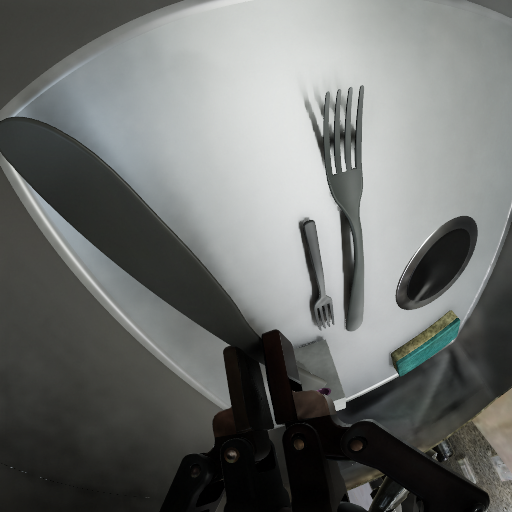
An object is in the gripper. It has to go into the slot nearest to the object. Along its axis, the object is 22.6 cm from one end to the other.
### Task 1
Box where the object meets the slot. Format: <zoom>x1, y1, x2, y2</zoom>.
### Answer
<zoom>260, 330, 360, 430</zoom>
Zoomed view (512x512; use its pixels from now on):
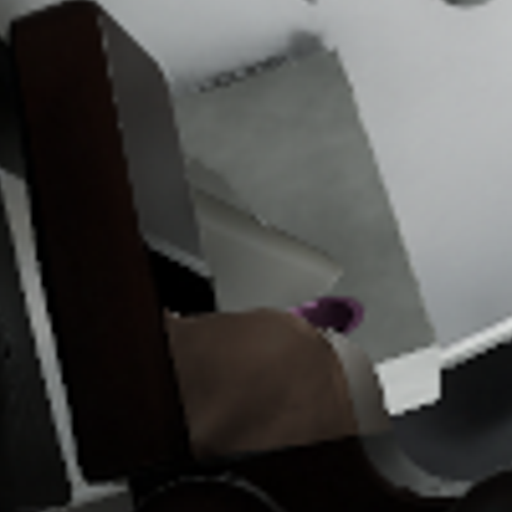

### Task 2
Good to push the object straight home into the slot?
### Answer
No. Tilt the object's tail end 10° right and 6° farther from the camera, pivoting on its leading end. Shift the object 3.1 mm left and 4.8 mm closer to the camera. Then slide it straight in.

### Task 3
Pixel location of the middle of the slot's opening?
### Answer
(284, 331)

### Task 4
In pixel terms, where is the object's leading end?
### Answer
(295, 297)

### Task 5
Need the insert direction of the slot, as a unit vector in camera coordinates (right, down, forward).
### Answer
[0.29, 0.72, 0.63]

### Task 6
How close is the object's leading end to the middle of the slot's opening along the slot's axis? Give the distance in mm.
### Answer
Can't tell exactly at this size: probably 0 to 14 mm. A closer look would help.

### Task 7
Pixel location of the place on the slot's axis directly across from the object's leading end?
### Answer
(284, 330)

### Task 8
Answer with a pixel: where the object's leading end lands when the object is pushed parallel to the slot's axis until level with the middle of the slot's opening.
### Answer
(295, 297)

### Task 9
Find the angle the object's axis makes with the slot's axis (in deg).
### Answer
12°
